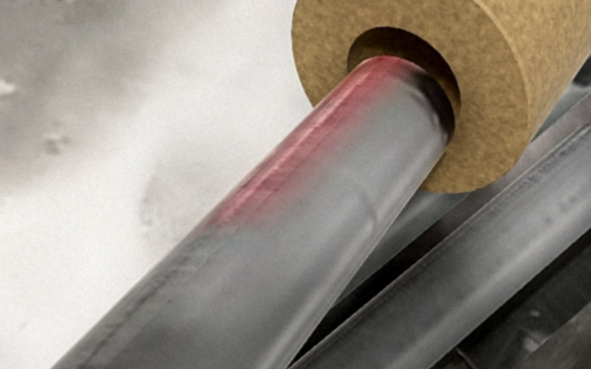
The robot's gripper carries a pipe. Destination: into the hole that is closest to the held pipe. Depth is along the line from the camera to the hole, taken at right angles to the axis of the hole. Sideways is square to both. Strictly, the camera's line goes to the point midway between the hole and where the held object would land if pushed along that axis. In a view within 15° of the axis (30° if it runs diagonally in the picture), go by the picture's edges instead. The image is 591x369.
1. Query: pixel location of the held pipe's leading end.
(399, 110)

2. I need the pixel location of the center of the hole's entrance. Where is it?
(402, 86)

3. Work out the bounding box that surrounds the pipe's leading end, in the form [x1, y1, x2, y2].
[346, 56, 454, 160]

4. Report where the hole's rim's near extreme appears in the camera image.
(436, 49)

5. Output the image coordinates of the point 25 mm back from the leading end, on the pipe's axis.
(327, 193)

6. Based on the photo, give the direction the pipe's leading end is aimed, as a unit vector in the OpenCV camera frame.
[0.45, -0.60, 0.66]

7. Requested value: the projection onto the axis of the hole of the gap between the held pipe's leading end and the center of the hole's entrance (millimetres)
1.9

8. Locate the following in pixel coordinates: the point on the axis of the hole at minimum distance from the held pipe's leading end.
(396, 91)

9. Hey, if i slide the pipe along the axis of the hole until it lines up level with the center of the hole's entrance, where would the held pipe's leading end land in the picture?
(404, 105)

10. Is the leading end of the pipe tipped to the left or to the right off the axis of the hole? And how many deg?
1° left

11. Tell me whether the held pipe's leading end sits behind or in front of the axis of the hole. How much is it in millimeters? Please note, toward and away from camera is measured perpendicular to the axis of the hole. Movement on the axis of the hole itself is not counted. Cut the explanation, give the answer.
3.1 mm behind

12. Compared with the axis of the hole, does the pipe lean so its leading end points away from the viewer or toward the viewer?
Away

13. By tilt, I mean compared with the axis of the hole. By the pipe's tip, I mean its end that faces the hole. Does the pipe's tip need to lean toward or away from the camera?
It needs to lean toward the camera.
